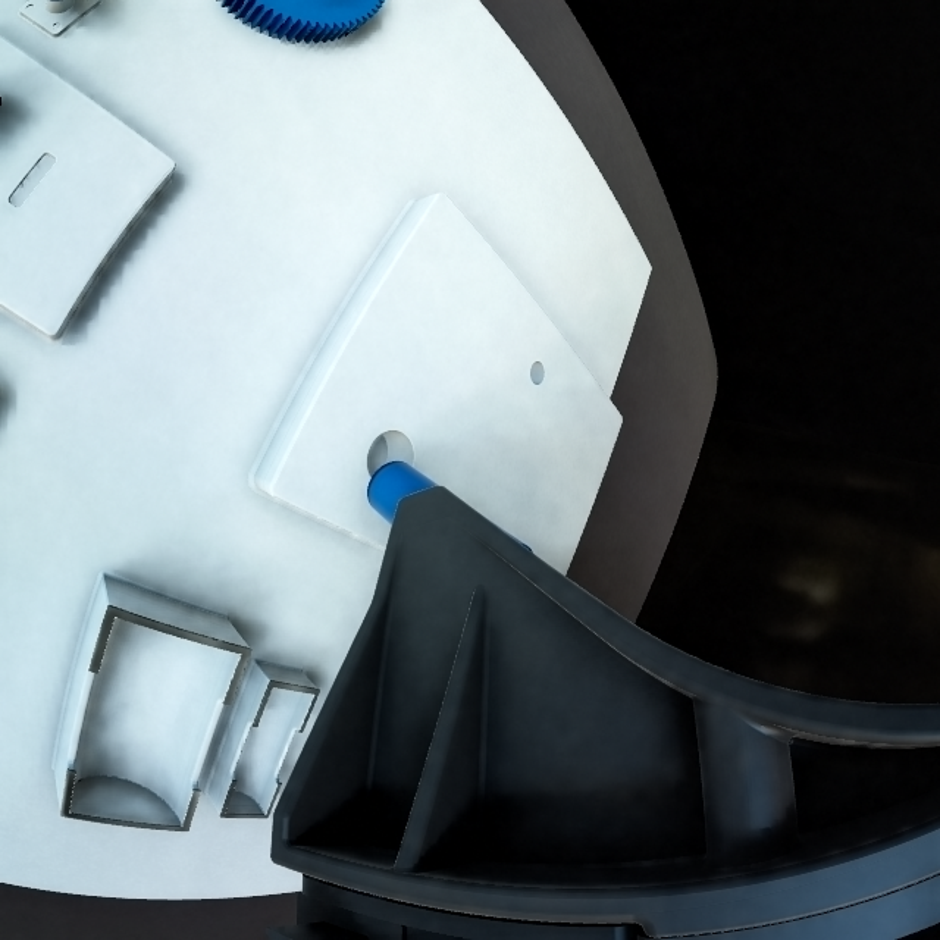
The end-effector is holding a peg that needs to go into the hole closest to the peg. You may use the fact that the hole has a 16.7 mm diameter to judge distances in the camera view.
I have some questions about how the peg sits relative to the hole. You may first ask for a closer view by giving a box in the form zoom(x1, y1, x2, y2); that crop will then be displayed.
zoom(290, 400, 450, 560)
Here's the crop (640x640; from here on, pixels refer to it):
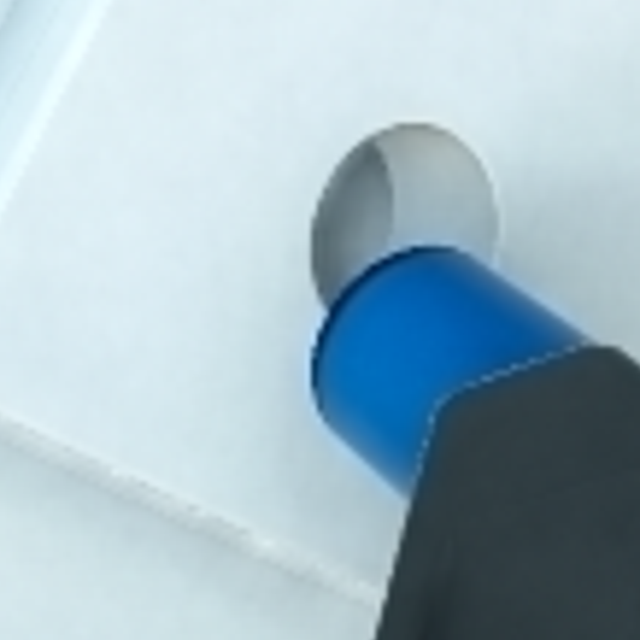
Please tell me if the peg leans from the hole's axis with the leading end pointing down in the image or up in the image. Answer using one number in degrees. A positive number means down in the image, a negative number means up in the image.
-13
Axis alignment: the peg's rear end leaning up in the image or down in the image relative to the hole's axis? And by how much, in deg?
Down, 13°
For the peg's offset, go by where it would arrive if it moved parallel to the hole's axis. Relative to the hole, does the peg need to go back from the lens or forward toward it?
Back from the lens, 3.0 mm.
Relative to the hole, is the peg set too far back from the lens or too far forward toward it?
Too far forward toward the lens, 3.0 mm.
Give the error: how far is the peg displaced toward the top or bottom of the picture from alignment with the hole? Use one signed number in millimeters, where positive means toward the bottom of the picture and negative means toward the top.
+7.6 mm
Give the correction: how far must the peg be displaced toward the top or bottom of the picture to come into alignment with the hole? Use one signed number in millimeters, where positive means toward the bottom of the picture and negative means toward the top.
-7.6 mm
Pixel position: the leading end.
[410, 350]
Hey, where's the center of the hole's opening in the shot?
[408, 239]
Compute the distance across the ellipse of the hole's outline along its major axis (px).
231 px
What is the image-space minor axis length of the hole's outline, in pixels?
182 px
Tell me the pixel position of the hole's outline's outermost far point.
[494, 264]
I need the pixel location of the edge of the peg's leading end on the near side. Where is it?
[316, 325]
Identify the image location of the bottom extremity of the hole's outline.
[378, 351]
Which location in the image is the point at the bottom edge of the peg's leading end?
[368, 452]
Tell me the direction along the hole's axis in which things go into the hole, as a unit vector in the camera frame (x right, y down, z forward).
[-0.71, -0.16, 0.69]
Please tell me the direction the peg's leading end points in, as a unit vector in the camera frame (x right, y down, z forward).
[-0.59, -0.35, 0.72]
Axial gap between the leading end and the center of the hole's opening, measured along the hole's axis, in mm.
7.6 mm
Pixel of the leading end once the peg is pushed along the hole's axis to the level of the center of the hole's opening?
[349, 331]
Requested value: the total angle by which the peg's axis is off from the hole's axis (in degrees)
13°
